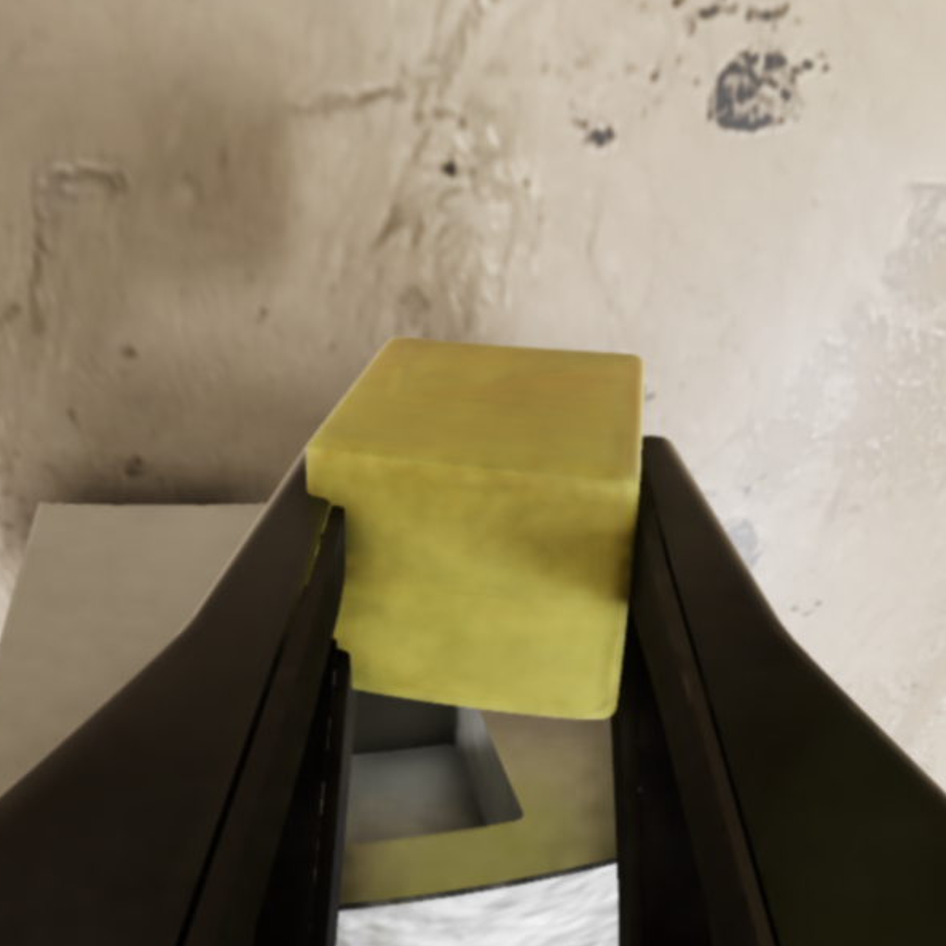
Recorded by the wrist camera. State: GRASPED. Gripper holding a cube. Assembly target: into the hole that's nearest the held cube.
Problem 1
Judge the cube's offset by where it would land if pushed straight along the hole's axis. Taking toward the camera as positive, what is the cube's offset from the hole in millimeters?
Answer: -1 mm

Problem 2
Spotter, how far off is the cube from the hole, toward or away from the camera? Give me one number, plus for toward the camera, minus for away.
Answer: -1 mm

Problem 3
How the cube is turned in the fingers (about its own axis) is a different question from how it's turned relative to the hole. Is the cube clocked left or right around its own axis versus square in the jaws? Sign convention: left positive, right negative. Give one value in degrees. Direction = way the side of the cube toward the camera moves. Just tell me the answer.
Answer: 9.8

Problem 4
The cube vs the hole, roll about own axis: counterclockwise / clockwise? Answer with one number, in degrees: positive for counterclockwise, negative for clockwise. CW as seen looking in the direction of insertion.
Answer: -25.1

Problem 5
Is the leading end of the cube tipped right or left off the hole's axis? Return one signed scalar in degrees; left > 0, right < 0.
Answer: -0.9
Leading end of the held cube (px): [488, 625]
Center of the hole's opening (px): [361, 747]
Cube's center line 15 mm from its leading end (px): [491, 518]
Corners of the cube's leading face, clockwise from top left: [392, 541], [629, 564], [614, 726], [318, 686]
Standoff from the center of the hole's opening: 20 mm
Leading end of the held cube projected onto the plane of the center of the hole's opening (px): [482, 745]
